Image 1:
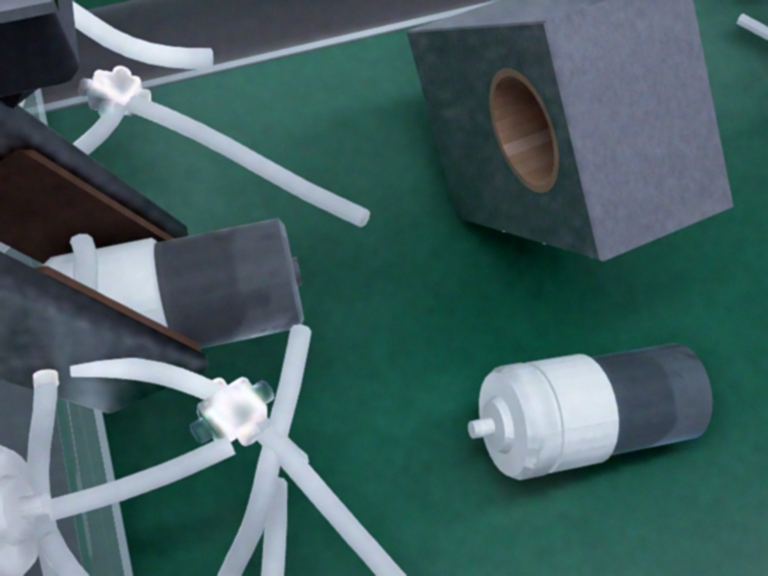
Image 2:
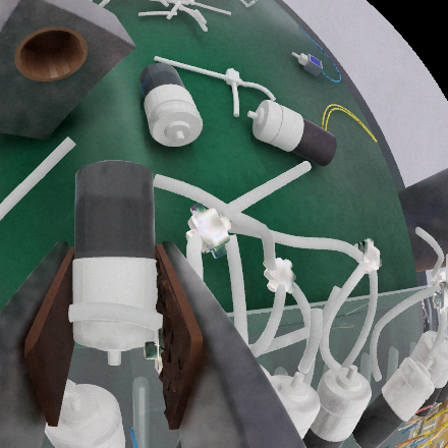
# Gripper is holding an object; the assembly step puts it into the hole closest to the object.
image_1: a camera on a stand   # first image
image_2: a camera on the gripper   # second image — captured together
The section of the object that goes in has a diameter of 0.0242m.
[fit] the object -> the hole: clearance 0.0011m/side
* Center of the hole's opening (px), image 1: [522, 131]

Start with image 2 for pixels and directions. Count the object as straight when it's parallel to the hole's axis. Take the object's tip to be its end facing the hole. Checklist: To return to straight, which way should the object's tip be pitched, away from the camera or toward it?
The tip should be pitched 5.8° away from the camera.

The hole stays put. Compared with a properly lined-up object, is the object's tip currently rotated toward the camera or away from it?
The tip is rotated 5.8° toward the camera.
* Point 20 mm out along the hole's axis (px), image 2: [59, 82]
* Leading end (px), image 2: [114, 170]
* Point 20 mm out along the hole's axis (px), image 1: [447, 159]

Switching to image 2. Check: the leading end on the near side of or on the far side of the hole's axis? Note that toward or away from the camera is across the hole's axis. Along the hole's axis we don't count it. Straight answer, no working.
Far side

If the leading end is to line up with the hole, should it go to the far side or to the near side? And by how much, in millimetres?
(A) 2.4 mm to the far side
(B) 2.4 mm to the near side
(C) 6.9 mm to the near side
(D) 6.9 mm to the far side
C
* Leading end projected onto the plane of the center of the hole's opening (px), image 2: [76, 60]
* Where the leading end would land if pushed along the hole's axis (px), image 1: [538, 178]
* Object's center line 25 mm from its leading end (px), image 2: [114, 247]
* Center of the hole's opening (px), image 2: [51, 55]
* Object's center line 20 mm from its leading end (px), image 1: [208, 289]

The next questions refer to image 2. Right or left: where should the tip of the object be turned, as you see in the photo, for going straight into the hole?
left
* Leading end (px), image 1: [299, 270]

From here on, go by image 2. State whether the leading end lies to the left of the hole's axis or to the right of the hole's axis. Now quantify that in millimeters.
9.2 mm right

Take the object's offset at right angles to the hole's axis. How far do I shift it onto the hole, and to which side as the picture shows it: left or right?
9.2 mm to the left
